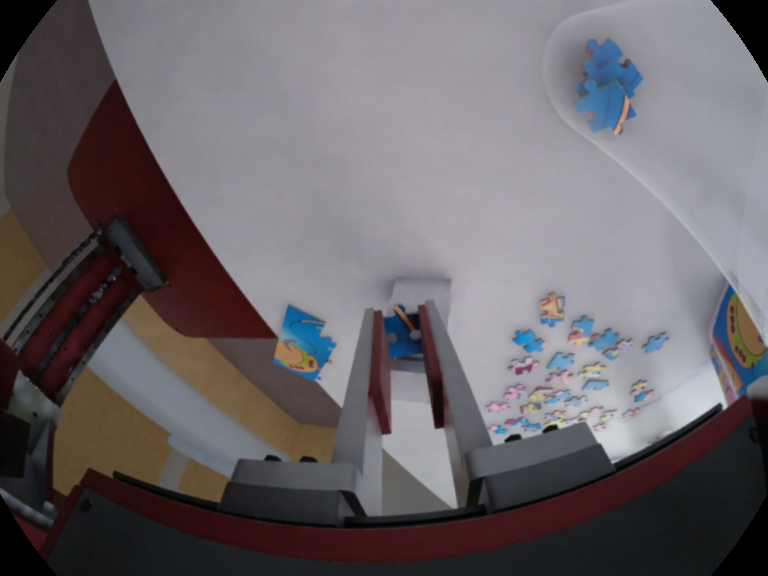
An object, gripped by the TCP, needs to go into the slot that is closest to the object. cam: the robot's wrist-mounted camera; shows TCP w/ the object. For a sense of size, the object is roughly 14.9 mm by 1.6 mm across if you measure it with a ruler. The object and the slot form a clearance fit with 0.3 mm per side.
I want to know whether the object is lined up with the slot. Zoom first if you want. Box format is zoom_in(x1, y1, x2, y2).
zoom_in(340, 290, 450, 400)
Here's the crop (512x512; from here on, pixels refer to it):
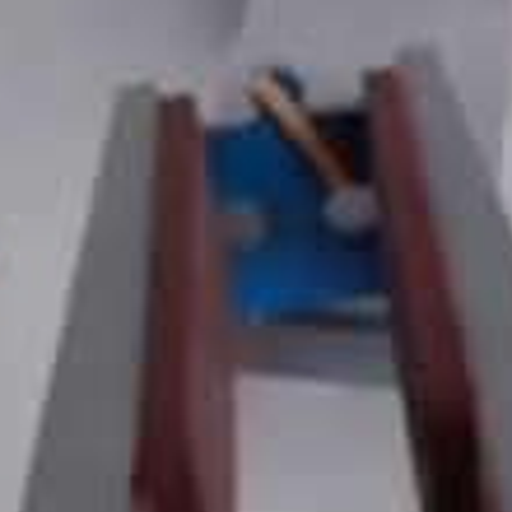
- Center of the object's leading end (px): (308, 300)
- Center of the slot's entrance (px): (336, 320)
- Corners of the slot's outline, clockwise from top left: (255, 302), (422, 317), (419, 337), (250, 322)
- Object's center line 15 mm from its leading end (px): (288, 165)
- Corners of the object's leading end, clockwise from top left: (225, 305), (390, 284), (392, 295), (226, 316)
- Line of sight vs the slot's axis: 34 degrees
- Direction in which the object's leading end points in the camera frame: [0.15, 0.88, 0.46]
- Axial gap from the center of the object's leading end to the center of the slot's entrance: 3.8 mm
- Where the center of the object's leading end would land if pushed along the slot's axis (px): (311, 324)
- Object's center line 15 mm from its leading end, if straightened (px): (293, 195)
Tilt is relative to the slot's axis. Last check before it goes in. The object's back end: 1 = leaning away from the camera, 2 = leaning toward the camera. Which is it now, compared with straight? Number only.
1
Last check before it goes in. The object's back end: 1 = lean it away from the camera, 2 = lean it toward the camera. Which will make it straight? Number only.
2
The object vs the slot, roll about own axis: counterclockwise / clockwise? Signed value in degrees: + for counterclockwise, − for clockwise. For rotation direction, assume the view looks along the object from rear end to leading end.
+15
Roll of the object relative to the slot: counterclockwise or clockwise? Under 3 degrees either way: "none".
Counterclockwise
